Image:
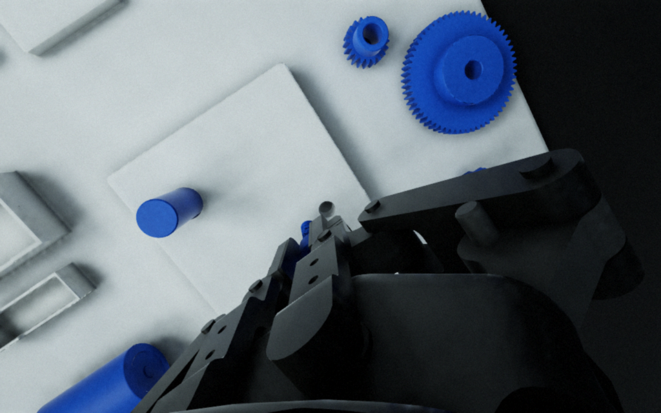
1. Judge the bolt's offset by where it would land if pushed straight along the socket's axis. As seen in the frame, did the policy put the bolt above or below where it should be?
Below
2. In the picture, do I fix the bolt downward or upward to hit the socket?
Fix it upward in the picture.
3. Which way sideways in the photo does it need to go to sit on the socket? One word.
right
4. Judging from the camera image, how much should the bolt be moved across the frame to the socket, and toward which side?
11 mm toward the right
